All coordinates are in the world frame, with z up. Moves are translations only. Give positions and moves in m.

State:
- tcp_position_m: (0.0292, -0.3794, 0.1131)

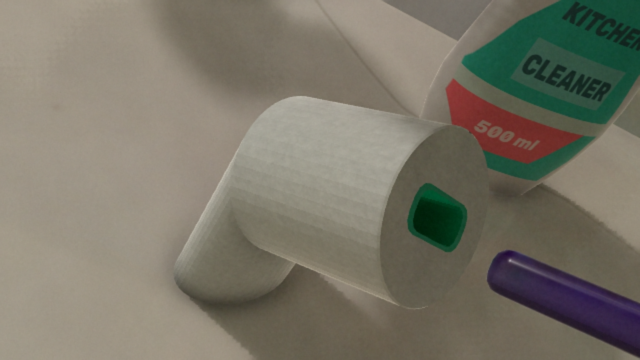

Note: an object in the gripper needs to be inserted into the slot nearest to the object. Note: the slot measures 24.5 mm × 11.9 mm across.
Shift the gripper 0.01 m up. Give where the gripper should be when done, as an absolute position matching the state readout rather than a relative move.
(0.0292, -0.3794, 0.1231)
